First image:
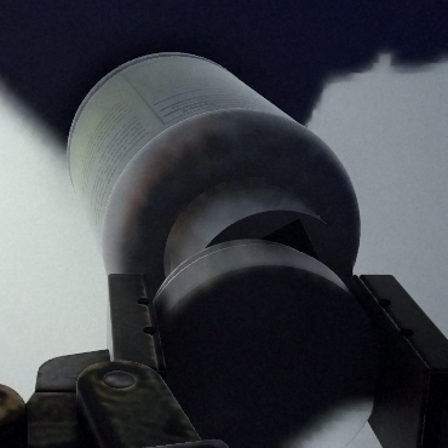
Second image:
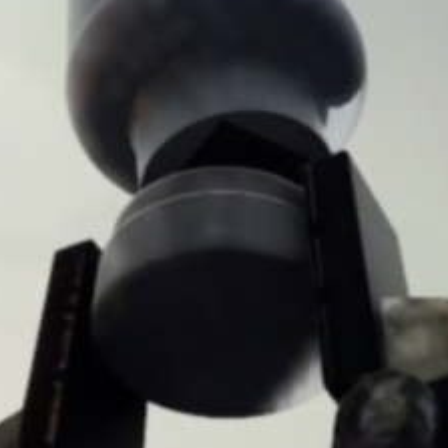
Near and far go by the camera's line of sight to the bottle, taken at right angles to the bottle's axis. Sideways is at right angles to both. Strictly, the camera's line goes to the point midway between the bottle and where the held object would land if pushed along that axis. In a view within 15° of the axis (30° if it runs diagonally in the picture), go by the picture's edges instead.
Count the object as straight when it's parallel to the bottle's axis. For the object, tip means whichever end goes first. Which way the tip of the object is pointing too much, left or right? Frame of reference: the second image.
It points too much to the right.
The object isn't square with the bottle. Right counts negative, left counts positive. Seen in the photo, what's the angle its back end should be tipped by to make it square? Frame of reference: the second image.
-7.8°
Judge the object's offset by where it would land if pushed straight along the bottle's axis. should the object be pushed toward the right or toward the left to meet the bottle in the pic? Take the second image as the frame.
toward the right
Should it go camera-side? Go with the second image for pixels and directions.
Yes.
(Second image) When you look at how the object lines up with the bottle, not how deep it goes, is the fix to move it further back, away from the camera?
No
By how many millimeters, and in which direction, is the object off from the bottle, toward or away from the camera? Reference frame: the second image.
7 mm away from the camera
